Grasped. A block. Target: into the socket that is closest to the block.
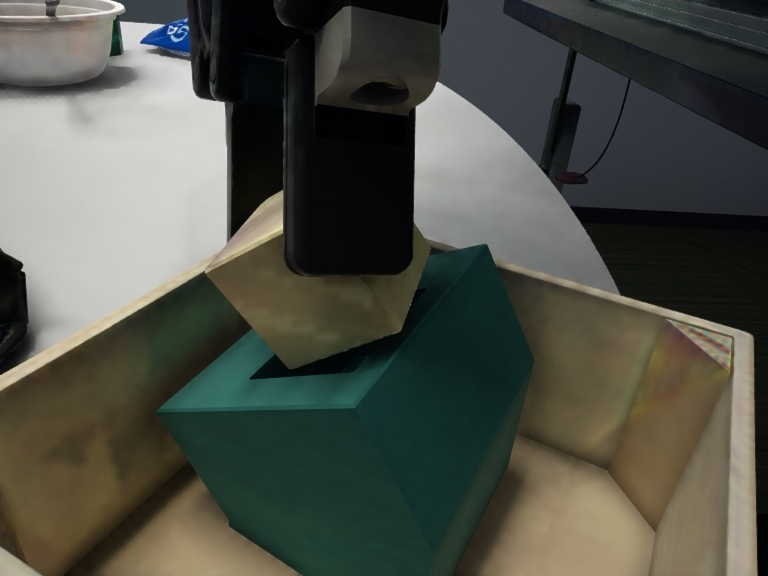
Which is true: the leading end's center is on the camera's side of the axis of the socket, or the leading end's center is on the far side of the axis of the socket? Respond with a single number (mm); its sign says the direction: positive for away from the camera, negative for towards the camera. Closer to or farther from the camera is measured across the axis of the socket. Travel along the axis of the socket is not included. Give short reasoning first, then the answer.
Leading end at [363, 308], socket at [338, 333]
Gap along the axis ≈ 4.8 mm
Pushed straight in, it lands at [372, 327]
Its miss has a component of 10.2 px towards the camera
Scale that way ≈ 1.62 px/mm
Offset = 10.2 / 1.62 = 6.3 mm
So: -6.3
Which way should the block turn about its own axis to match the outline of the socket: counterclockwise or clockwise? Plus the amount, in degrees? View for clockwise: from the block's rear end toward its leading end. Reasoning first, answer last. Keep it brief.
Across its leading end, its midline runs from [313, 328] to [419, 286]
Matched to the socket, that would run from [318, 319] to [415, 295]
So it's rolled about 11° counterclockwise
So: 11 degrees clockwise
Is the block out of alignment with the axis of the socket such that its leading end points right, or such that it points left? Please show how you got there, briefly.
Leading end at [363, 308]
10 mm back along its center line: [336, 273]
If it were straight, that would be at [343, 268]
The difference has a component of 8.4 px left
At about 4.81 px/mm, that's 8.4 / 4.81 = 1.7 mm
Its rear end leans asin(1.7 / 10) = 10° that way, so its leading end points right
So: right
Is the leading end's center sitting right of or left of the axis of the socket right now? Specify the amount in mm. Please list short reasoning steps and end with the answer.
Leading end at [363, 308], socket at [338, 333]
Gap along the axis ≈ 4.8 mm
Pushed straight in, it lands at [372, 327]
Its miss has a component of 33.3 px right
Scale that way ≈ 4.54 px/mm
Offset = 33.3 / 4.54 = 7.3 mm
So: 7.3 mm right
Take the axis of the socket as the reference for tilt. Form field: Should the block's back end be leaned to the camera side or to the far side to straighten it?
The back end should be leaned 3° to the far side.
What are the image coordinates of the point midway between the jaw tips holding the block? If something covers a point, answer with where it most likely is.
[309, 277]
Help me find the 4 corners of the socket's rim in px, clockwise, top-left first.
[247, 379], [327, 304], [427, 287], [353, 372]
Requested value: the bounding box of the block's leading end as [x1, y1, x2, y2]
[289, 248, 433, 372]
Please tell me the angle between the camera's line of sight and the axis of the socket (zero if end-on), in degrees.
70
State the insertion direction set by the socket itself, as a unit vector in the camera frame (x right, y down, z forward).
[0.41, 0.85, 0.32]
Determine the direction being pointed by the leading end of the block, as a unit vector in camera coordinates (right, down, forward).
[0.55, 0.74, 0.38]
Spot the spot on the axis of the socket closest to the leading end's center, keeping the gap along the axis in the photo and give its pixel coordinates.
[329, 315]
